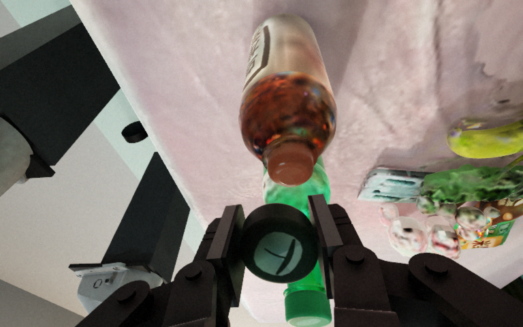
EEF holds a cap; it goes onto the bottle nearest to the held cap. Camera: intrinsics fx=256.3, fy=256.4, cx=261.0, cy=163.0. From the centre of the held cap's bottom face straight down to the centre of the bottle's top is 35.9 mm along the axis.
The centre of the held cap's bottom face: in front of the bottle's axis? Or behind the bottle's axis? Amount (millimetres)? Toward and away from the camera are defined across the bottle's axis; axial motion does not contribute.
3.5 mm in front
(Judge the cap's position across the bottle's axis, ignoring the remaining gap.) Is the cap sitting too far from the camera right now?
No
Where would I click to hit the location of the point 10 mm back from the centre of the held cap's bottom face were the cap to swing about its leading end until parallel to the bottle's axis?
[278, 253]
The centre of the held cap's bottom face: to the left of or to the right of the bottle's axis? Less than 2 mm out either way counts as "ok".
left
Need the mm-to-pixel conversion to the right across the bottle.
1.8
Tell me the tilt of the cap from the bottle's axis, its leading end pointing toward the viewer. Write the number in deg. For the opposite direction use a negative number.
-28
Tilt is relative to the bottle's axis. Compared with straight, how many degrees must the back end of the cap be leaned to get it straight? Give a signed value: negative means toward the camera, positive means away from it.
+28°
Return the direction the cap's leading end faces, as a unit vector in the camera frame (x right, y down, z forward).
[0.07, -0.29, 0.95]
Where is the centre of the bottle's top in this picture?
[290, 176]
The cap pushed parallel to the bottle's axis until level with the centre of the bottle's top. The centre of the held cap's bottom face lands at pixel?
[276, 172]
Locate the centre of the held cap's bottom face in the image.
[277, 232]
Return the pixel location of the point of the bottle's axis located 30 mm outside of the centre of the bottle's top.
[294, 224]
